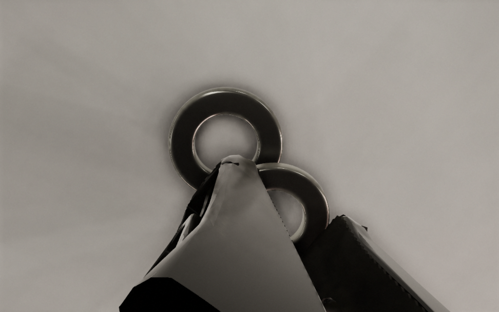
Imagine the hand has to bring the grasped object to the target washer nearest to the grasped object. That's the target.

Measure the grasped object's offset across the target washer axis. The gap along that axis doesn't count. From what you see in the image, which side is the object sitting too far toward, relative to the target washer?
The right
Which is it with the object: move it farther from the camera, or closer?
Move it closer to the camera, 12.4 mm.
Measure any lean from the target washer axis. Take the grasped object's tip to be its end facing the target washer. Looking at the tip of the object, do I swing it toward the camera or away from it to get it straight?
Away
